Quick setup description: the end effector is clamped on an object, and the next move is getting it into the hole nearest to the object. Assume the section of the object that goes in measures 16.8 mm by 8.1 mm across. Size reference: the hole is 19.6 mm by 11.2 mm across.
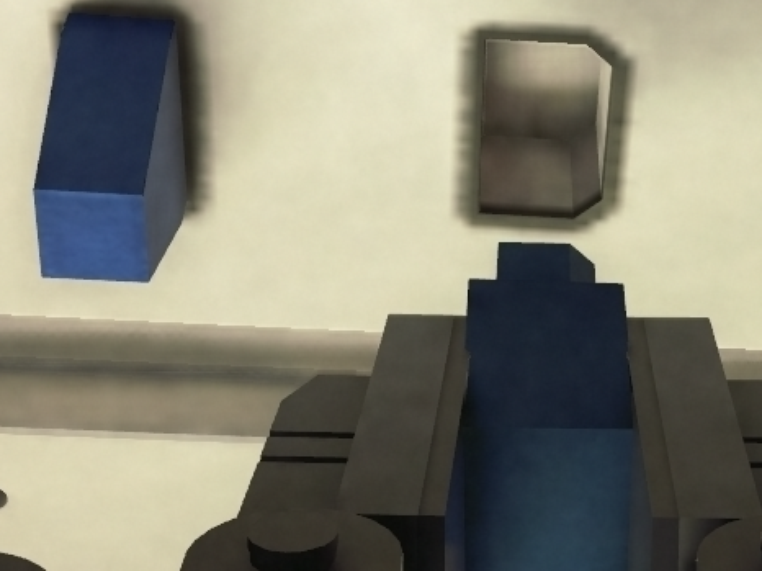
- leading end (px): x=544, y=326
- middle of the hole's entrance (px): x=544, y=132
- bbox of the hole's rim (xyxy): [479, 40, 612, 216]
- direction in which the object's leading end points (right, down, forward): [0.00, -0.43, 0.90]
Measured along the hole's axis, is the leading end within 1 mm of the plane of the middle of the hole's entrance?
no
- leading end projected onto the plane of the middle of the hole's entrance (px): x=544, y=162
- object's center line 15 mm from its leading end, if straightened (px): x=545, y=466
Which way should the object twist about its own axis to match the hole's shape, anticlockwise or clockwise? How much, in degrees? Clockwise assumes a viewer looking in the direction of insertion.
3 deg clockwise
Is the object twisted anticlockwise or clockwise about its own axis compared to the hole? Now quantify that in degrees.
3 deg anticlockwise
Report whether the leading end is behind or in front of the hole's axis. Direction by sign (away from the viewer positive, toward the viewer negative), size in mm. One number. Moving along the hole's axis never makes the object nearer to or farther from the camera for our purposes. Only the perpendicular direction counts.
3.5
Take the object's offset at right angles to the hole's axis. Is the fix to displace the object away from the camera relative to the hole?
No
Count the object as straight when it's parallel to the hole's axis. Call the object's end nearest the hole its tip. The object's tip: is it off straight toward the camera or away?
Away, by 7°.
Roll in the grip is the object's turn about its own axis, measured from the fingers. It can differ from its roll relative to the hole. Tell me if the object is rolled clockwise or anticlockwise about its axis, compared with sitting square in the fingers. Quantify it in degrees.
0 deg
